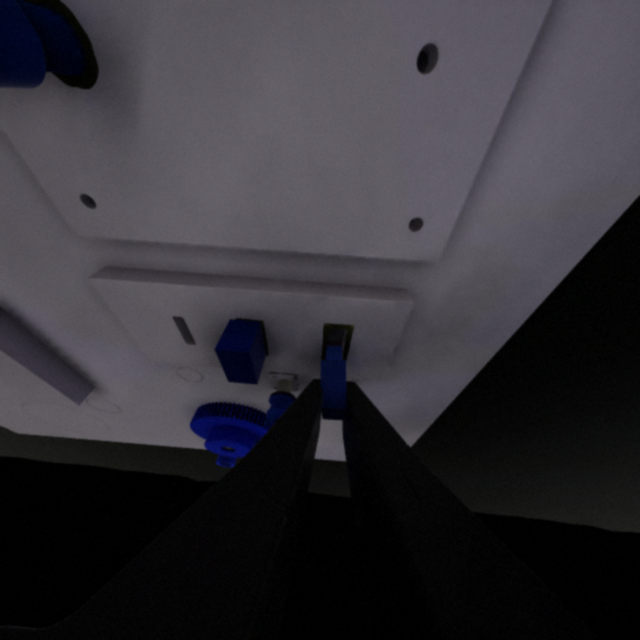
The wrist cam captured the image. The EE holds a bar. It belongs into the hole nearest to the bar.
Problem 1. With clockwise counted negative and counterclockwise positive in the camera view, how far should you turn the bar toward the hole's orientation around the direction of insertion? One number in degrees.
-8°

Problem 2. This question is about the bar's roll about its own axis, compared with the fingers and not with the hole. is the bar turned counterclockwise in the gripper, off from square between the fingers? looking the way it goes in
yes

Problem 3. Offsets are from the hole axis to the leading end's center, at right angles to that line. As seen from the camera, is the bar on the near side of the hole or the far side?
far
